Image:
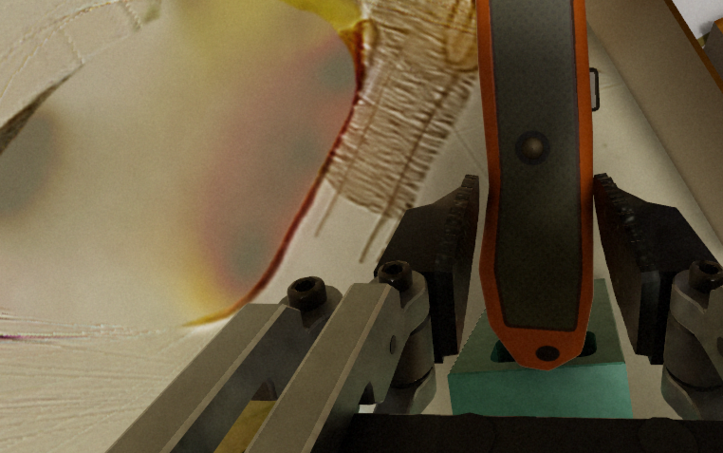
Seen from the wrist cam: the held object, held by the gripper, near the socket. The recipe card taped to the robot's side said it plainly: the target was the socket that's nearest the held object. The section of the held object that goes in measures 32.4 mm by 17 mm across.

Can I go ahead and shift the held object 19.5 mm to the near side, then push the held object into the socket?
No. That move goes the wrong way. Tilt the held object's tail end 5 degrees left and 11 degrees to the far side, pivoting on its leading end. Move the held object 19.5 mm to the far side. Then push it straight in.

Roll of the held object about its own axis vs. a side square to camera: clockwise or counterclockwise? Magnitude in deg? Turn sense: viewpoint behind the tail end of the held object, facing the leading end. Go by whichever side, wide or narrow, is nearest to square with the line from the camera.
Clockwise, 3 degrees

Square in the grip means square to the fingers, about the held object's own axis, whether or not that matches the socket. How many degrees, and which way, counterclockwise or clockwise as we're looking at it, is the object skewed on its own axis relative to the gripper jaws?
4 degrees clockwise

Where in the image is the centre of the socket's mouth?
[543, 345]

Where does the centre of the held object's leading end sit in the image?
[541, 359]

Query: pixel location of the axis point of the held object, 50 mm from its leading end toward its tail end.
[535, 208]

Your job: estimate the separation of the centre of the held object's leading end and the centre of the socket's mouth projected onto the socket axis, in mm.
4.0 mm

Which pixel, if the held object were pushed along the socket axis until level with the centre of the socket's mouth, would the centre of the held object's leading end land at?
[543, 371]

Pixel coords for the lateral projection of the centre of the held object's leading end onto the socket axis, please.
[542, 335]
